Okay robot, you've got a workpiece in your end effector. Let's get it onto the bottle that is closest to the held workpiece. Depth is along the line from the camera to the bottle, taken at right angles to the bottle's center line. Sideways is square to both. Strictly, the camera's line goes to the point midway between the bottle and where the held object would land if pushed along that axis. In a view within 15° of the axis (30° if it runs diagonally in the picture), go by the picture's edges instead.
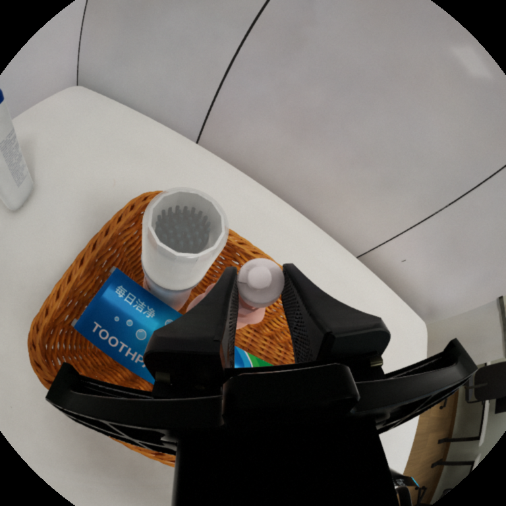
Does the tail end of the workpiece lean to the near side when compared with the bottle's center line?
Yes

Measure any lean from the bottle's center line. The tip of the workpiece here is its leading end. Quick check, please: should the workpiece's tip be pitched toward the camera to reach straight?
Yes

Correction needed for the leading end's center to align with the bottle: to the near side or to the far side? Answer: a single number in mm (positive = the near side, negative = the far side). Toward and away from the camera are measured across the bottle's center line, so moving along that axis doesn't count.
2

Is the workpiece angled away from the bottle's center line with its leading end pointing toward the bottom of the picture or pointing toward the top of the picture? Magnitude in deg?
13° down

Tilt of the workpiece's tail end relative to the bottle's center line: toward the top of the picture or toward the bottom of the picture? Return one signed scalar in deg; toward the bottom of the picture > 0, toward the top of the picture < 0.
-13
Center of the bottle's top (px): [251, 295]
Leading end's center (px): [260, 287]
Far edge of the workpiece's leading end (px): [277, 275]
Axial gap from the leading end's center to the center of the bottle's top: 11 mm
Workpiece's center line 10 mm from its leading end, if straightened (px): [268, 282]
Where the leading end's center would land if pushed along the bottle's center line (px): [251, 292]
